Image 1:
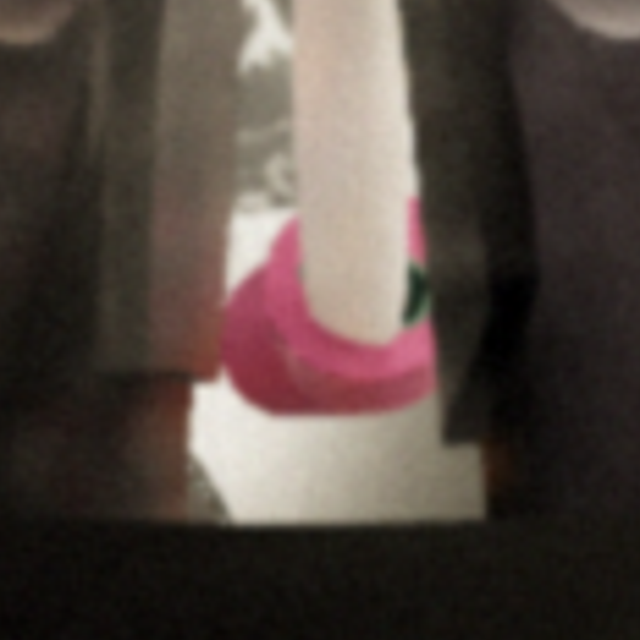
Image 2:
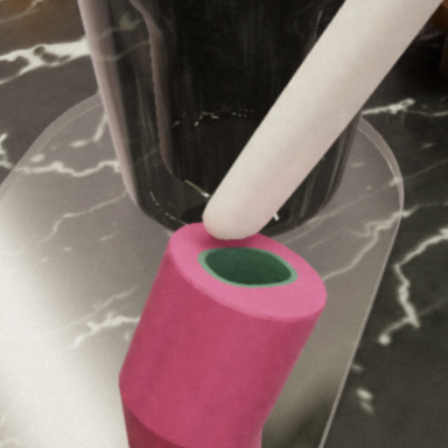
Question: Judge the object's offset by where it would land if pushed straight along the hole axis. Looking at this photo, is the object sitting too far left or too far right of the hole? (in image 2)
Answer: It's sitting too far left.

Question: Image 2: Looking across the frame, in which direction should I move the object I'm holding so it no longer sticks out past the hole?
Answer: To the right.

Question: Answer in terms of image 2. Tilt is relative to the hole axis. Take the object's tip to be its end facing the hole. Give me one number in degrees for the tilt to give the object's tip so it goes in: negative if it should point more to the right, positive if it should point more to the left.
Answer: -12°

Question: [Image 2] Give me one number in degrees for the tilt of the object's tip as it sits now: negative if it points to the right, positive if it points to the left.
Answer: +12°

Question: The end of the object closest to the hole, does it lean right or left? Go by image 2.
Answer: It leans left.

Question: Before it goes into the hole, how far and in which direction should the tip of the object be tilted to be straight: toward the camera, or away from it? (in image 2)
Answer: 5° toward the camera

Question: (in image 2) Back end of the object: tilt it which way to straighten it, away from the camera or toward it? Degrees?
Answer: Away from the camera, 5°

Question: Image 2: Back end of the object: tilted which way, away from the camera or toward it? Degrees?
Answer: Toward the camera, 5°

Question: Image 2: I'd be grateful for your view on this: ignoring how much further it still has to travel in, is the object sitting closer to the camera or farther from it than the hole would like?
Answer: farther

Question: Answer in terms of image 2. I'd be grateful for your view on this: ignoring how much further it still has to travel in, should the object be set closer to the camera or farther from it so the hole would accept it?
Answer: closer

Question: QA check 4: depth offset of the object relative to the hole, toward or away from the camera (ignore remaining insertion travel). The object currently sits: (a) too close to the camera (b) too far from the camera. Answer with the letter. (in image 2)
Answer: b
